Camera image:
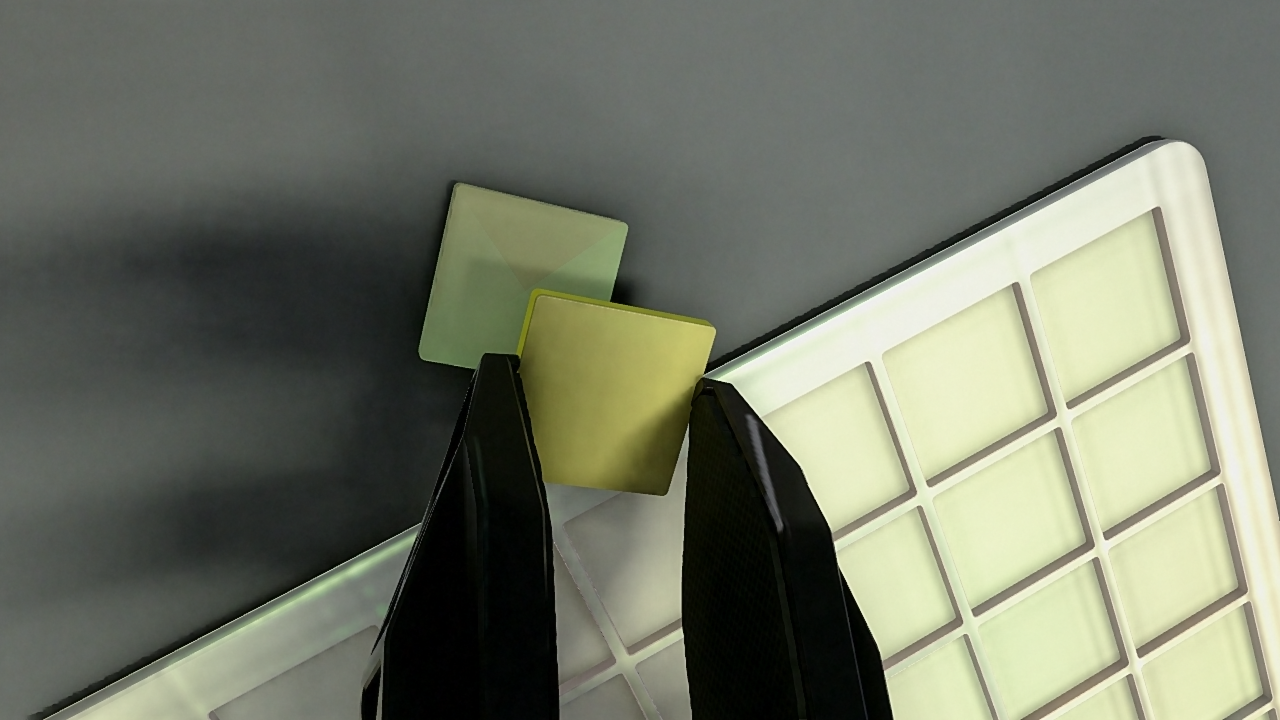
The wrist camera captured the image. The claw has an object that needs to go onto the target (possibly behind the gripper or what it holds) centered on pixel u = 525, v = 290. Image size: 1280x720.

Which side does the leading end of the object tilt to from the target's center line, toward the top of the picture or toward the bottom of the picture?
Up
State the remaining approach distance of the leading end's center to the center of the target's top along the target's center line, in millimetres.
Can't tell exactly when looking along the axis: about 10 to 27 mm. A look from the side would help.
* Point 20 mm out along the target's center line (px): (551, 319)
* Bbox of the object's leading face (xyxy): [487, 286, 710, 487]
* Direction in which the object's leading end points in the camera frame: [-0.30, -0.33, 0.89]
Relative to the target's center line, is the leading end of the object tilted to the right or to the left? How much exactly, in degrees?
2° left
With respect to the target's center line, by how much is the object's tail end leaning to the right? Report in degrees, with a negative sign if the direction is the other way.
2
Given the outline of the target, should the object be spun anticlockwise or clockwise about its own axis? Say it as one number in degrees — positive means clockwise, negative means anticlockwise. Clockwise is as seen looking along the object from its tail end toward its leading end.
0
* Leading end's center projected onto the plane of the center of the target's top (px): (576, 365)
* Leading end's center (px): (600, 393)
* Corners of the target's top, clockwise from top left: (456, 182), (630, 223), (588, 390), (417, 359)
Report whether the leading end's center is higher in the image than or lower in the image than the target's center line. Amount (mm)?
12.3 mm lower
